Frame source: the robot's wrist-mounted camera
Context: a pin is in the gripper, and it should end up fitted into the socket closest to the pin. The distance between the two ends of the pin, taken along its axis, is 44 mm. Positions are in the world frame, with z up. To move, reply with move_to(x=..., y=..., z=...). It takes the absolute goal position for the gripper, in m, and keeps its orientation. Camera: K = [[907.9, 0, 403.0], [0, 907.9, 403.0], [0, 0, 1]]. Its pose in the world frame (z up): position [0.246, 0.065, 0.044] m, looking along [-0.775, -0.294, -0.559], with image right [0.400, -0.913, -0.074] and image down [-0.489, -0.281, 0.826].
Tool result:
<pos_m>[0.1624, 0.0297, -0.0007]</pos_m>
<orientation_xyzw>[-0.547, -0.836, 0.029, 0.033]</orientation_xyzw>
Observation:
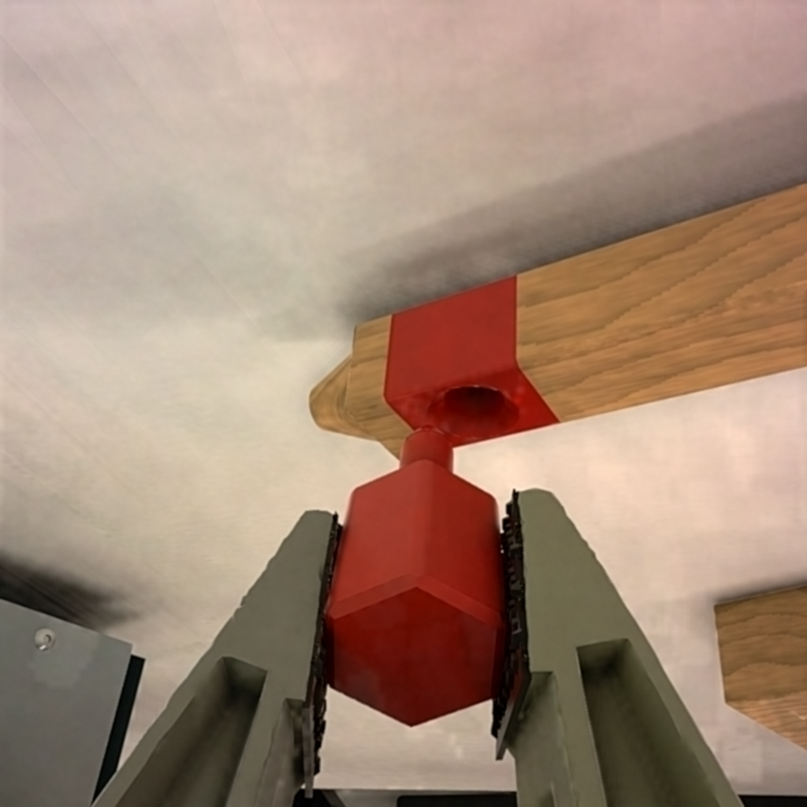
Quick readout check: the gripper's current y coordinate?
0.0297 m
